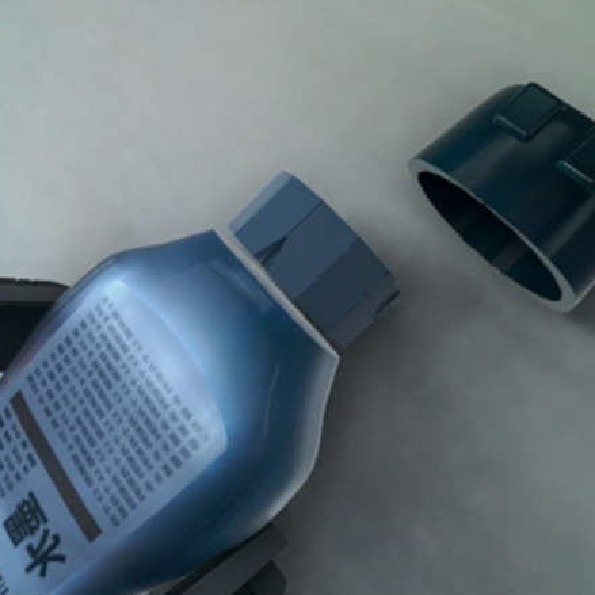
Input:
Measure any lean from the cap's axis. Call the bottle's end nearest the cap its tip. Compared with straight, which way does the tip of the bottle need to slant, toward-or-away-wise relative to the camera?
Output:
Toward the camera
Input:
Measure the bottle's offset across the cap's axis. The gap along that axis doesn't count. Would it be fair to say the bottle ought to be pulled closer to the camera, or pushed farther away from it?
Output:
pulled
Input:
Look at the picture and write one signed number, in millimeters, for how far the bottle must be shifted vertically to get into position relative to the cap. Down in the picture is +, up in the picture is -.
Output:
+19.9 mm
